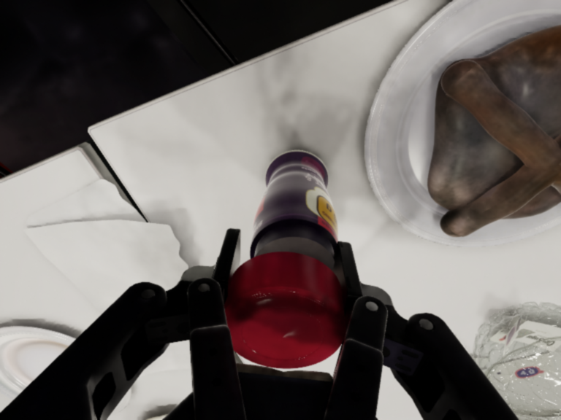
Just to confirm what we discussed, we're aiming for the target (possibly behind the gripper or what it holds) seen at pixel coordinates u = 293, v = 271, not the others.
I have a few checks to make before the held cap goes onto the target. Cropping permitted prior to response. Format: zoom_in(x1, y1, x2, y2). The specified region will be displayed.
zoom_in(200, 170, 390, 360)
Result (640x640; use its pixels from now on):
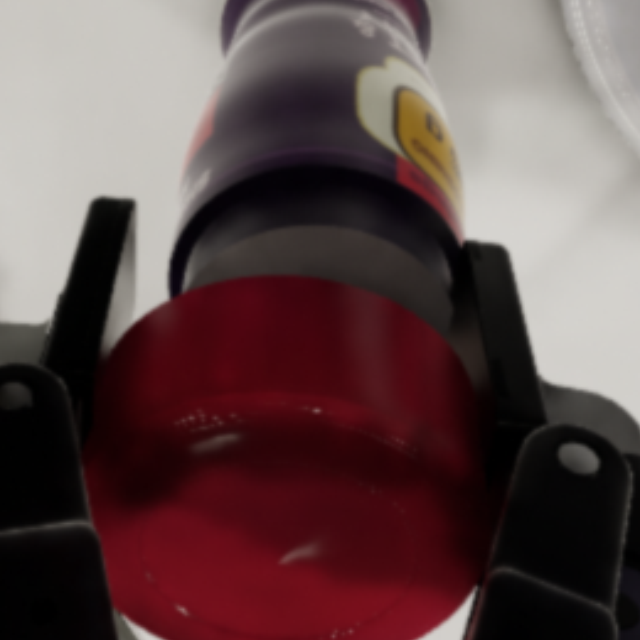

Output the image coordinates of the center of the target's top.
(315, 340)

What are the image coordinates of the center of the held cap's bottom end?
(284, 419)

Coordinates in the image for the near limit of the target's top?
(322, 224)

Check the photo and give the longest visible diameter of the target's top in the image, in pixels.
279 px

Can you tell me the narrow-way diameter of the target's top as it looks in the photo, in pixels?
212 px

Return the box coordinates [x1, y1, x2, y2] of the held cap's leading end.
[95, 272, 477, 541]

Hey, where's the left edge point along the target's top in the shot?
(174, 332)

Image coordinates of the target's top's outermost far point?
(310, 441)

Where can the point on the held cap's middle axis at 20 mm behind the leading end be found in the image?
(278, 547)

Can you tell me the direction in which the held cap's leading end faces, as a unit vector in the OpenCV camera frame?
[0.05, -0.53, 0.84]

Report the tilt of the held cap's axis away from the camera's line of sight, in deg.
47°

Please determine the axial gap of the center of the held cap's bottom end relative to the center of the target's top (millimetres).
19.1 mm

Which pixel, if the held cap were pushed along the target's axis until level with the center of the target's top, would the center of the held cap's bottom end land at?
(290, 325)

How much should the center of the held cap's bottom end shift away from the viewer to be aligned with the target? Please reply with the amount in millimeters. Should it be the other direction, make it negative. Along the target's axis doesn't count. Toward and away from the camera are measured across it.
2.6

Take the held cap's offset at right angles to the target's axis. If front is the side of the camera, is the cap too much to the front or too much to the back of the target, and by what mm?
Too much to the front, 2.6 mm.

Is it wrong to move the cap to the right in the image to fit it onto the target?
No

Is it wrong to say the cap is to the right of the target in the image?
Yes

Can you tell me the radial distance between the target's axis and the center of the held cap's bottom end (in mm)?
4.7 mm
